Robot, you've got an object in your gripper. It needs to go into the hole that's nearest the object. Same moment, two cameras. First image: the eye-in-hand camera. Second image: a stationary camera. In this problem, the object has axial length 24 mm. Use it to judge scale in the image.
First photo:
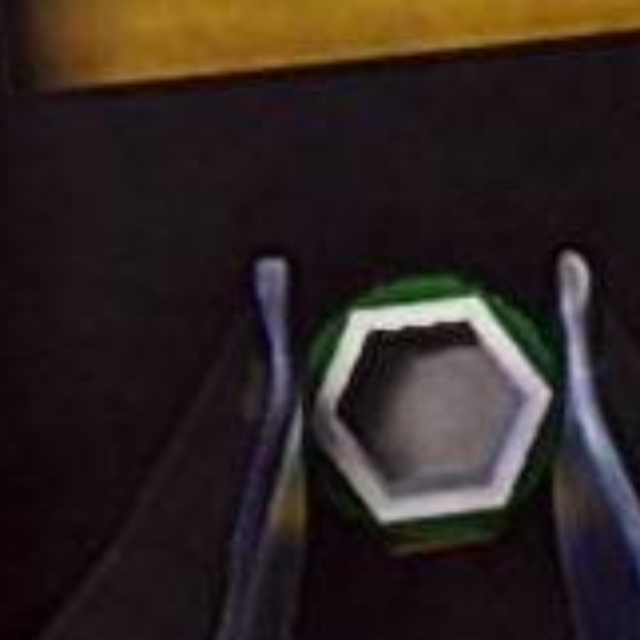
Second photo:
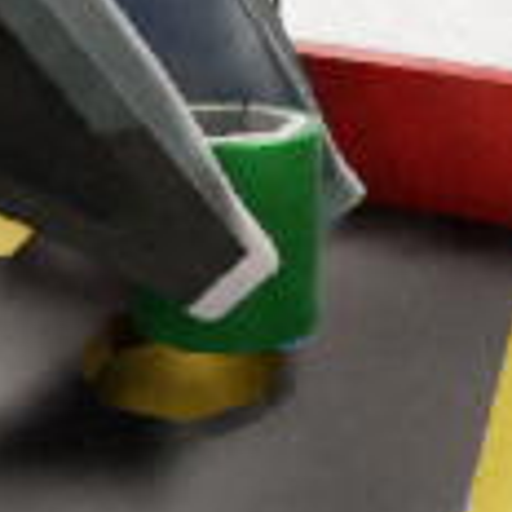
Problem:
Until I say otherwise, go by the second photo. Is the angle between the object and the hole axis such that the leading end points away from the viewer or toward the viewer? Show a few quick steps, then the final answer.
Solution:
Leading end at (225, 318)
20 mm back along its center line: (225, 155)
If it were straight, that would be at (225, 167)
The difference has a component of 14.6 px away from the viewer
At about 3.85 px/mm, that's 14.6 / 3.85 = 3.8 mm
Its tail end leans asin(3.8 / 20) = 11° that way, so its leading end points toward the viewer
So: toward
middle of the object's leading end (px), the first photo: (417, 379)
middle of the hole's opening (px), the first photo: (427, 429)
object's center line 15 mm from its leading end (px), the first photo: (424, 397)
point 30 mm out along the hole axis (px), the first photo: (505, 444)
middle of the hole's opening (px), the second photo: (181, 355)
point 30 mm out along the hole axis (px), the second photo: (175, 130)
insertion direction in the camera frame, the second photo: [0.00, 0.83, 0.56]
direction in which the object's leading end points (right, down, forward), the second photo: [0.00, 0.92, 0.40]
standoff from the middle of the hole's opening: 5.7 mm
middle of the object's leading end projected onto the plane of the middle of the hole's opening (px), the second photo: (225, 357)
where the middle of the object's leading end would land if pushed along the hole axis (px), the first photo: (405, 379)
